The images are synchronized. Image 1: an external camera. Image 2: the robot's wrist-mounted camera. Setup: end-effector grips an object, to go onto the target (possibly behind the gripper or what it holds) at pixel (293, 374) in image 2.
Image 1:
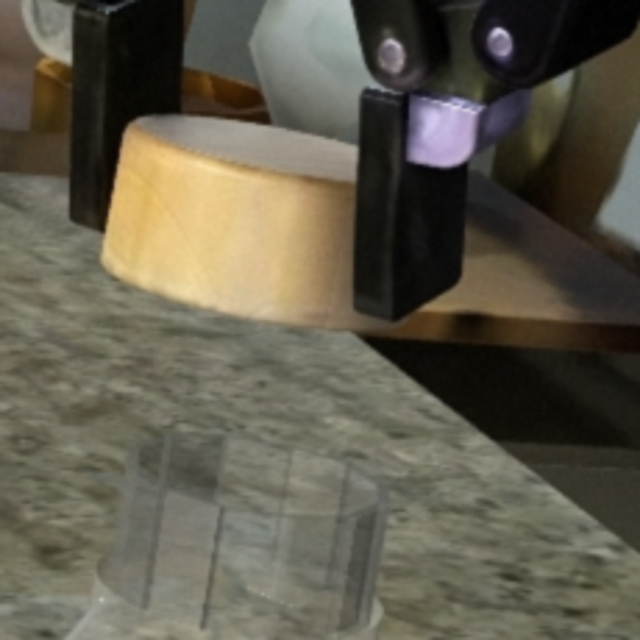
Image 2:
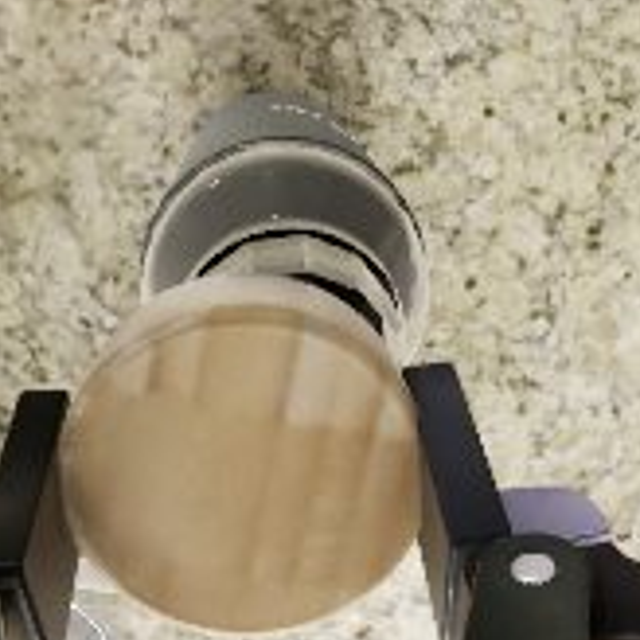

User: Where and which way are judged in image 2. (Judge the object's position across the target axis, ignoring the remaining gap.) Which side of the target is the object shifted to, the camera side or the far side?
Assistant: The camera side, 2 mm.

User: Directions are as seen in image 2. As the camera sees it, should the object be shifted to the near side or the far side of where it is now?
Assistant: the far side

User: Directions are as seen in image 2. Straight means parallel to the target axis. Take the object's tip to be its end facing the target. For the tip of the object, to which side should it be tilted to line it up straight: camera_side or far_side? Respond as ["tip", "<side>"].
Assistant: ["tip", "camera_side"]

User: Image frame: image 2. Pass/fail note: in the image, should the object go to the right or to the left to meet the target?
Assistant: To the right
